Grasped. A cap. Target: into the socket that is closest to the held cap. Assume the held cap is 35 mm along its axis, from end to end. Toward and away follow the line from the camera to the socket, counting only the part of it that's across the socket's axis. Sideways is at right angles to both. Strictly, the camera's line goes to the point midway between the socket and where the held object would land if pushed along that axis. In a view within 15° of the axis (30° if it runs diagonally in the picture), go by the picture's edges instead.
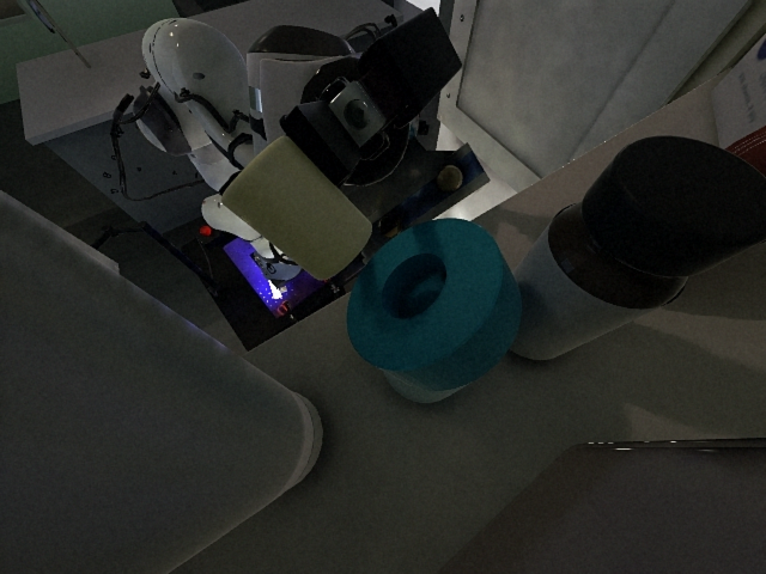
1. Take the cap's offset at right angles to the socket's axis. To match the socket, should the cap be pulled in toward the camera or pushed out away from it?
Pulled in
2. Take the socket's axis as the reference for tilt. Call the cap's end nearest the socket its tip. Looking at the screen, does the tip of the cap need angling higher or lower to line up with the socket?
Higher
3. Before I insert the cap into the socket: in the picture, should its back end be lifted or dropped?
Dropped
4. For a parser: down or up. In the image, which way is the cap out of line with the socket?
down
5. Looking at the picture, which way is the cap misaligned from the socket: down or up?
Down
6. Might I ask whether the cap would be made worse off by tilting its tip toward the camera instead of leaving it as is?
Yes
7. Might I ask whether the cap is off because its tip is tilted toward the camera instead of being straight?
Yes
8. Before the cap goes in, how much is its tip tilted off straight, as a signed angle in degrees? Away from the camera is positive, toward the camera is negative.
-12°
